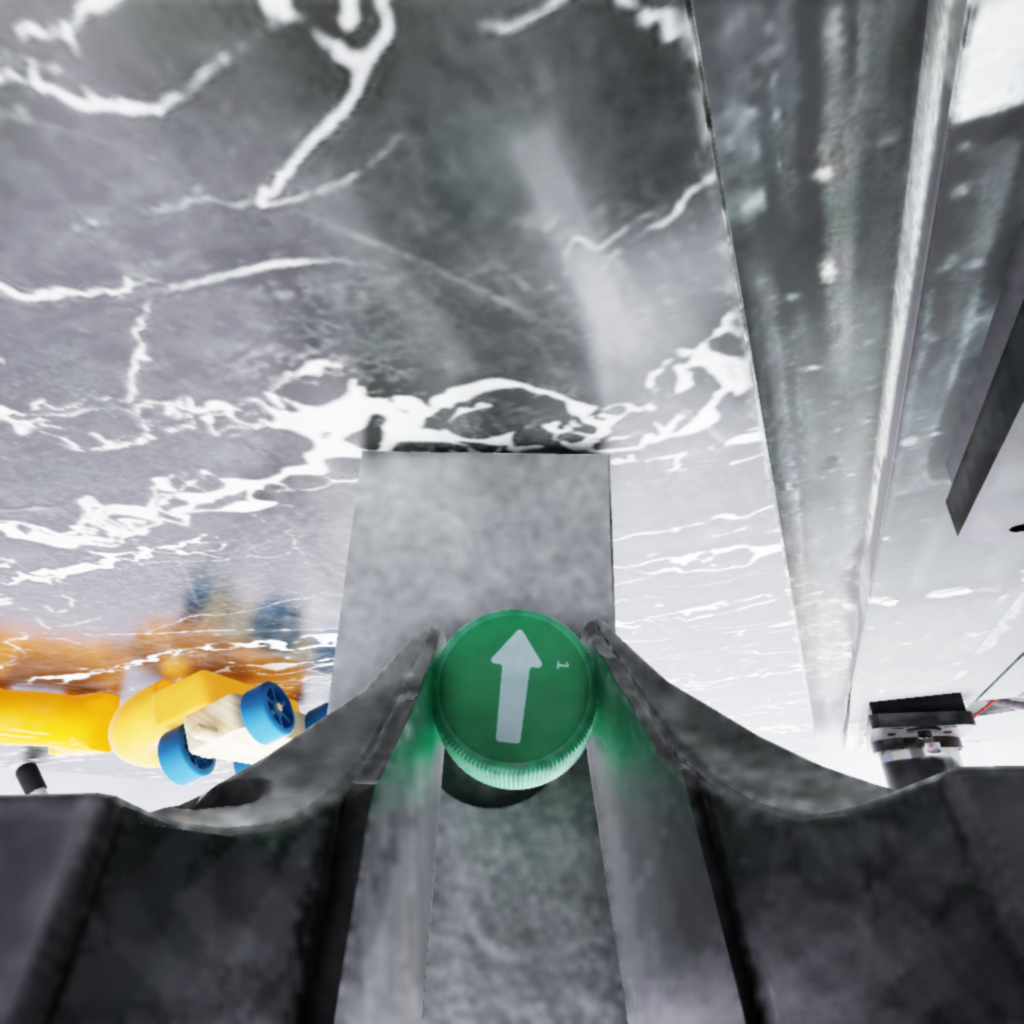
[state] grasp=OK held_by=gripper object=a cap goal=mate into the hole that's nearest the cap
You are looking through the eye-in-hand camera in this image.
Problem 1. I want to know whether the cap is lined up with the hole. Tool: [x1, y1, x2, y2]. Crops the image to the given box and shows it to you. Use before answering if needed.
[340, 540, 700, 900]
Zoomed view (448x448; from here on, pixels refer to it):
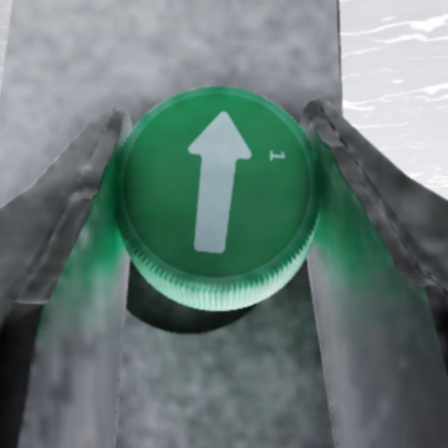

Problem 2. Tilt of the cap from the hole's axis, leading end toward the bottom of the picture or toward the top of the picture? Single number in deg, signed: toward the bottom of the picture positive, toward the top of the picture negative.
5

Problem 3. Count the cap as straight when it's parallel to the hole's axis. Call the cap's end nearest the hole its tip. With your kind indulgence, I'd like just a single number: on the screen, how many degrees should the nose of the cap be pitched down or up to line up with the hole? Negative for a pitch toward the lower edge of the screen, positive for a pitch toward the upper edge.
+5°

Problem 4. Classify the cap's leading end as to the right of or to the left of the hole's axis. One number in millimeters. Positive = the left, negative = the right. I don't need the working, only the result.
-5
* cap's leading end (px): [218, 206]
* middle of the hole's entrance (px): [189, 230]
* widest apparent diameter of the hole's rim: 197 px
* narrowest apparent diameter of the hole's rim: 189 px
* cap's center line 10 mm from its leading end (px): [216, 187]
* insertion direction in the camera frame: [0.02, 0.43, 0.90]
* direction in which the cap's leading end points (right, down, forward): [0.02, 0.51, 0.86]

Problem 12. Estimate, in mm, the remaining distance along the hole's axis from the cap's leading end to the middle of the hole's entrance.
Can't tell exactly when looking along the axis: roughly 9 to 25 mm. A side view would help.
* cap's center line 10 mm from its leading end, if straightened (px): [217, 193]
